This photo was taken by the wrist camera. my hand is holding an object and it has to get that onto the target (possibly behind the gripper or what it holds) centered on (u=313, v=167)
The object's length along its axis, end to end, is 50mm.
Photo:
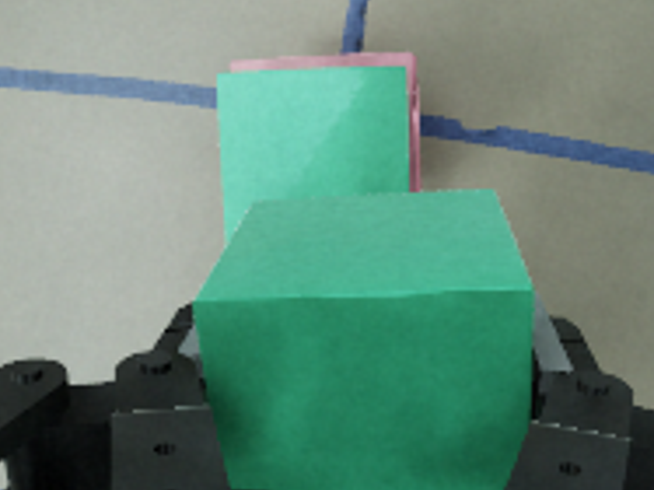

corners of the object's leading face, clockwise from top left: [250, 200], [495, 187], [496, 393], [276, 402]
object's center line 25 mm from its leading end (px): [375, 358]
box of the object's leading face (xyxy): [250, 187, 496, 402]

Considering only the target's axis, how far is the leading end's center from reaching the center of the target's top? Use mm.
Unclear when looking along the axis: roughly 29 to 51 mm. A side view would help.
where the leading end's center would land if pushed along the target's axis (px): [383, 258]

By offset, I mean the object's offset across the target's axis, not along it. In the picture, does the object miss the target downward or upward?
It misses downward in the picture.

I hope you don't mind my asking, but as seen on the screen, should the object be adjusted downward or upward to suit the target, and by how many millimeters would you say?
Upward, 23 mm

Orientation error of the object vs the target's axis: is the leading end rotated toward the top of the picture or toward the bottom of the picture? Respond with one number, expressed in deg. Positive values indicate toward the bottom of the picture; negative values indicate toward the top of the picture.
-7

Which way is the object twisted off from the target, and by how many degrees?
Counterclockwise, 2°

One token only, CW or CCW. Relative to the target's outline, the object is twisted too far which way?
CCW

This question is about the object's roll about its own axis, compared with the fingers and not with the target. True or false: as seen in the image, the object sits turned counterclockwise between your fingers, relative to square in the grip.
True
